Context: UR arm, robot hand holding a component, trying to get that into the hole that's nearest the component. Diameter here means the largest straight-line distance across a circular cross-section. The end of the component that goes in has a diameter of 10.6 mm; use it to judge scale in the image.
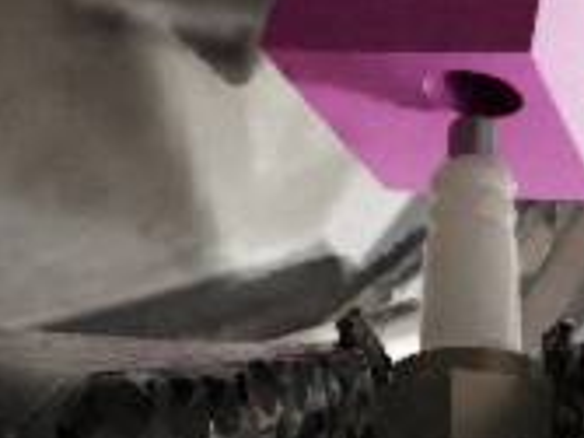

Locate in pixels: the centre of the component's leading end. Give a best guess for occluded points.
(472, 125)
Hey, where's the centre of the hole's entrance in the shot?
(473, 95)
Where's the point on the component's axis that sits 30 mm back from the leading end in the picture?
(468, 354)
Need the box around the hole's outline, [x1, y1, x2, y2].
[424, 70, 523, 118]
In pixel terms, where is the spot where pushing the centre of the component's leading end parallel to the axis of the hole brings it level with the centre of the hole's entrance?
(474, 111)
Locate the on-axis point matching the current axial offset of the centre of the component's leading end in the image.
(470, 109)
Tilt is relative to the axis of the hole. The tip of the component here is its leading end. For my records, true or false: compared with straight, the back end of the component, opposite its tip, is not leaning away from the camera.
True
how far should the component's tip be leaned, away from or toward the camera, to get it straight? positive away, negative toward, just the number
-9°
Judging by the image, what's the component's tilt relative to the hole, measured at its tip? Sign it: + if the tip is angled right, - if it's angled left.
-9°
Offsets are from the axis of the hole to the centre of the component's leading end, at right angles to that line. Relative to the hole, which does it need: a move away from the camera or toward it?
toward
